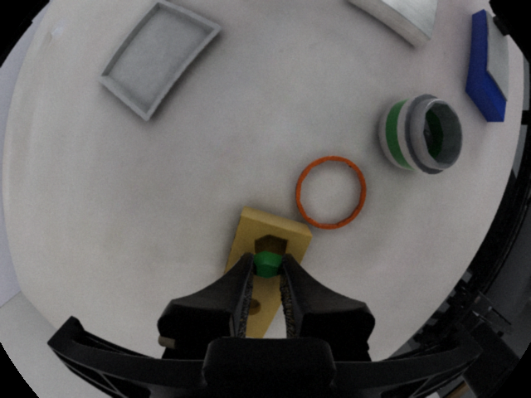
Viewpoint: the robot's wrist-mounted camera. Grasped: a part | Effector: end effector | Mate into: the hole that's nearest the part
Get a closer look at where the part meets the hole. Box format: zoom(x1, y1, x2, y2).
zoom(210, 200, 310, 300)
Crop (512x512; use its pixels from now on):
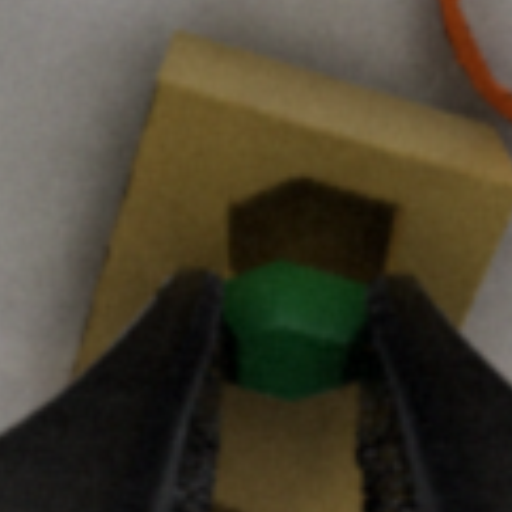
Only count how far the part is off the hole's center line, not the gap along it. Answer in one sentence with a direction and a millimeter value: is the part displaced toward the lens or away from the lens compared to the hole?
It is displaced 6 mm away from the lens.
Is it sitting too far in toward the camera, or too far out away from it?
Too far out away from it
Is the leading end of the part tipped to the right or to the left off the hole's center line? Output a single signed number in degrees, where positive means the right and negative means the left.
0.6
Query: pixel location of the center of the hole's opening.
[309, 254]
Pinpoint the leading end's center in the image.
[290, 308]
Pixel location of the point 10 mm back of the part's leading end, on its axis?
[289, 351]
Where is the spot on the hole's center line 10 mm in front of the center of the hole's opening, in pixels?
[310, 294]
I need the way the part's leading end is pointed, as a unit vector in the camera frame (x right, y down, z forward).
[0.01, -0.22, 0.97]
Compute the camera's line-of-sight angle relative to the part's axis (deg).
29.8
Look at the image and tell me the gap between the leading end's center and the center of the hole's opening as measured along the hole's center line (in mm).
4
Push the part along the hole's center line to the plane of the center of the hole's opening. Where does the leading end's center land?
[290, 293]
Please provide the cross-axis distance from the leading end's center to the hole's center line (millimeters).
6
